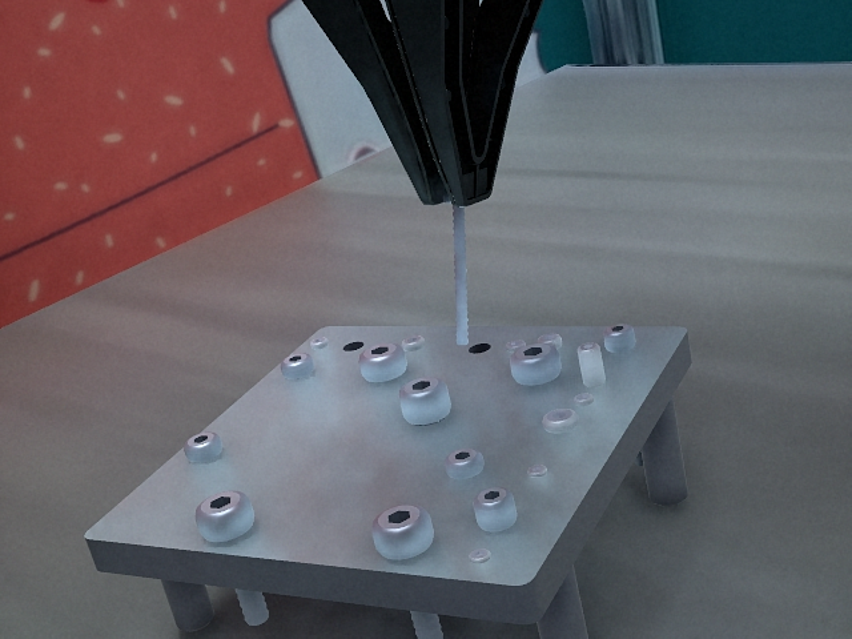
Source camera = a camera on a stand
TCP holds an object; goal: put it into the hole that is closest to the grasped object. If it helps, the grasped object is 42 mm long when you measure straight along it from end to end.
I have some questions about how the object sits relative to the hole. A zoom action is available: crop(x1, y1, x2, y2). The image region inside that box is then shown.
crop(370, 220, 570, 420)
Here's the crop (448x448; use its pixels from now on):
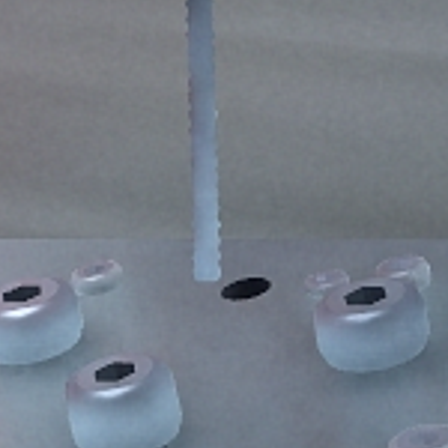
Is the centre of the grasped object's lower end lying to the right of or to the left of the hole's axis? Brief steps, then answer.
Bottom at (207, 279), hole at (246, 289)
Gap along the axis ≈ 5.0 mm
Pushed straight in, it lands at (215, 318)
Its miss has a component of 35.7 px to the left
Scale that way ≈ 8.43 px/mm
Offset = 35.7 / 8.43 = 4.2 mm
=> Left
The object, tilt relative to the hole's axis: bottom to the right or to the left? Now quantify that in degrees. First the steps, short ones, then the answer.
Bottom at (207, 279)
30 mm back along its center line: (200, 23)
If it were straight, that would be at (153, 42)
The difference has a component of 49.4 px to the right
At about 8.75 px/mm, that's 49.4 / 8.75 = 5.6 mm
Its rear end leans asin(5.6 / 30) = 11° that way, so its bottom points to the left
=> 11° left
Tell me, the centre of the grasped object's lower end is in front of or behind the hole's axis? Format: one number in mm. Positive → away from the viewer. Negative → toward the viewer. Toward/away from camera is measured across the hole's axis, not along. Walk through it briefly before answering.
Bottom at (207, 279), hole at (246, 289)
Gap along the axis ≈ 5.0 mm
Pushed straight in, it lands at (215, 318)
Its miss has a component of 21.8 px toward the viewer
Scale that way ≈ 3.42 px/mm
Offset = 21.8 / 3.42 = 6.4 mm
=> -6.4
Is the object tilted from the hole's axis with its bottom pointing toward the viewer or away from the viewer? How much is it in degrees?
15° toward
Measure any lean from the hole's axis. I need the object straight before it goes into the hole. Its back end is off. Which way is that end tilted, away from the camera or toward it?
Away from the camera.
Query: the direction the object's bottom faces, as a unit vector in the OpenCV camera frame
[0.03, 0.99, 0.13]
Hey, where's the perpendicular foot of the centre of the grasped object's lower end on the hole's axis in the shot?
(237, 251)
